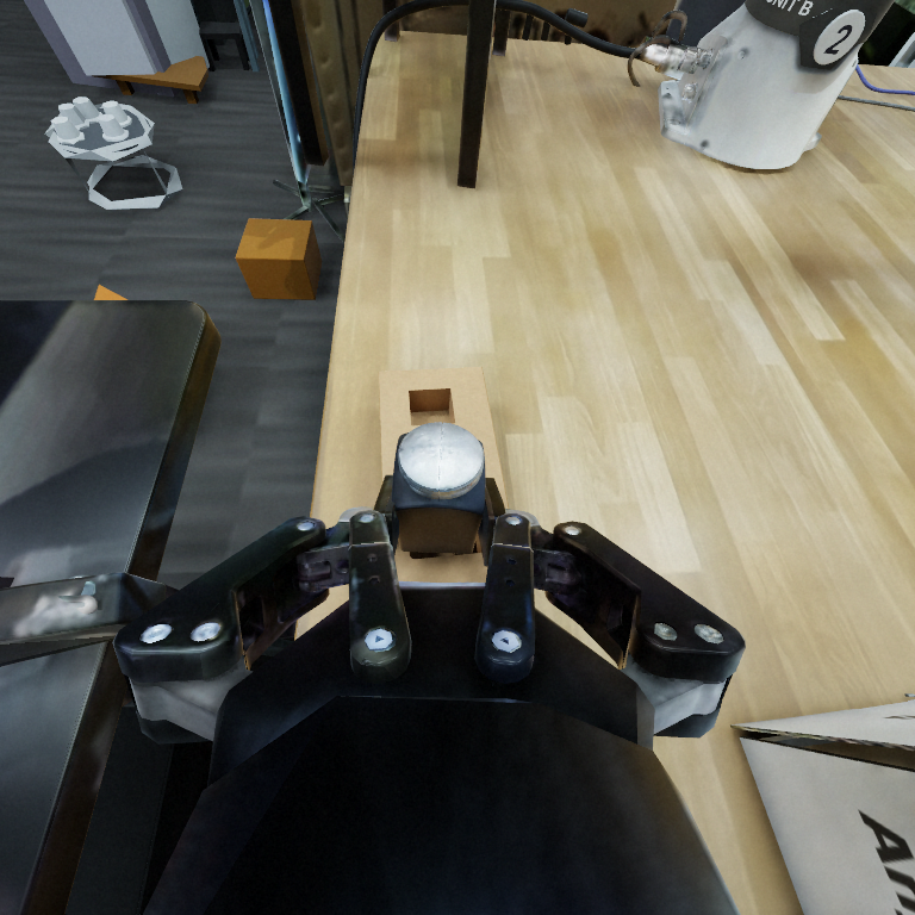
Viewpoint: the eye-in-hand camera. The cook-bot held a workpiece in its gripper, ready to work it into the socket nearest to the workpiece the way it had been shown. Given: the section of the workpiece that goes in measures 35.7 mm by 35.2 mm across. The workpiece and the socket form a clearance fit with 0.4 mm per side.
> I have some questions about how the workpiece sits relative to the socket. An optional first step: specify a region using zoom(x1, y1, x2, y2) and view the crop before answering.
zoom(340, 420, 540, 620)
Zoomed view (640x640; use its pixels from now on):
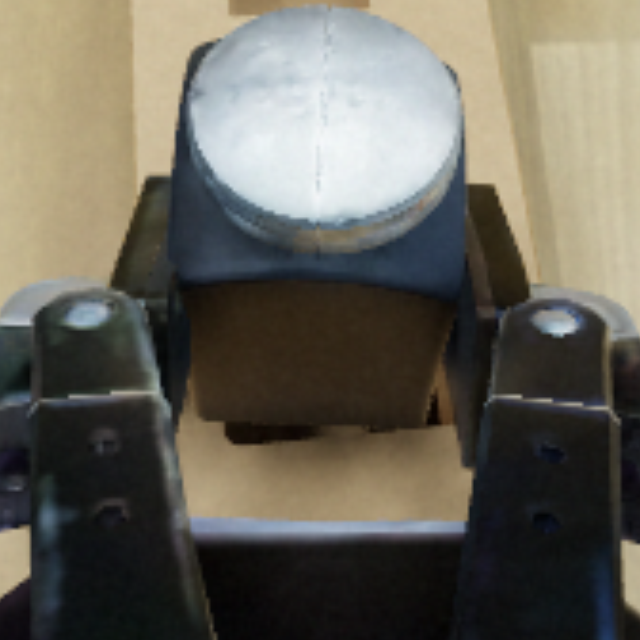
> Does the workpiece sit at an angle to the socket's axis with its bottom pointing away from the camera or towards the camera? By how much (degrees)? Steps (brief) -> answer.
Bottom at (314, 317)
50 mm back along its center line: (326, 171)
If it were straight, that would be at (324, 176)
The difference has a component of 4.6 px away from the camera
At about 7.25 px/mm, that's 4.6 / 7.25 = 0.6 mm
Its top leans asin(0.6 / 50) = 1° that way, so its bottom points towards the camera
=> towards, 1°
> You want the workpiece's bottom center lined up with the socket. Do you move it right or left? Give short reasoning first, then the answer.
Bottom at (314, 317), socket at (333, 323)
Gap along the axis ≈ 1.1 mm
Pushed straight in, it lands at (314, 319)
Its miss has a component of 18.7 px left
Scale that way ≈ 6.3 px/mm
Offset = 18.7 / 6.3 = 3.0 mm
=> right
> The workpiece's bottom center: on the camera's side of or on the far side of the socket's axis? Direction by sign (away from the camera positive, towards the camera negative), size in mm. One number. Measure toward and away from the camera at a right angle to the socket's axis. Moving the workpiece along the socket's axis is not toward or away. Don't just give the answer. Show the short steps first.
Bottom at (314, 317), socket at (333, 323)
Gap along the axis ≈ 1.1 mm
Pushed straight in, it lands at (314, 319)
Its miss has a component of 1.8 px away from the camera
Scale that way ≈ 6.03 px/mm
Offset = 1.8 / 6.03 = 0.3 mm
=> 0.3
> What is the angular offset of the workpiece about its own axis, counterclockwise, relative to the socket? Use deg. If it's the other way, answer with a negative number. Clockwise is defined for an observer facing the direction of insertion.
-8
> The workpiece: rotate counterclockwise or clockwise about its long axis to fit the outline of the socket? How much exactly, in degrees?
counterclockwise, 8°
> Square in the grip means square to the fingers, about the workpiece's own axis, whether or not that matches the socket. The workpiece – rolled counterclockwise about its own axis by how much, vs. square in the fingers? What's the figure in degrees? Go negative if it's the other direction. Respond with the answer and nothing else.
-1
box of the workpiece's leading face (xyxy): [192, 211, 426, 432]
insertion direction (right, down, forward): [-0.07, 0.48, 0.87]
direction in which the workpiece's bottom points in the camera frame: [-0.07, 0.49, 0.87]
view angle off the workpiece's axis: 21°
